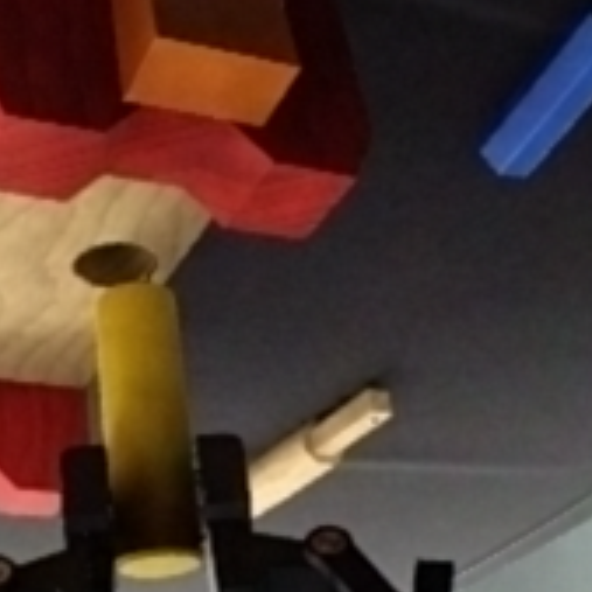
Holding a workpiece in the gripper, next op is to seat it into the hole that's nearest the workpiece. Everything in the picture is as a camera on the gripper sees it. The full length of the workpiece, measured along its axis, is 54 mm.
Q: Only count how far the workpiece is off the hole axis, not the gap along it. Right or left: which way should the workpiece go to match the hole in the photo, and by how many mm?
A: Left, 3.3 mm
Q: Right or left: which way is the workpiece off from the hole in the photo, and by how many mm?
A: Right, 3.3 mm
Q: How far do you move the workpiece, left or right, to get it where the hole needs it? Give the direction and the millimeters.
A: 3.3 mm left
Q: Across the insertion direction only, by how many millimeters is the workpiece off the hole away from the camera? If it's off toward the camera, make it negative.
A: +3.1 mm
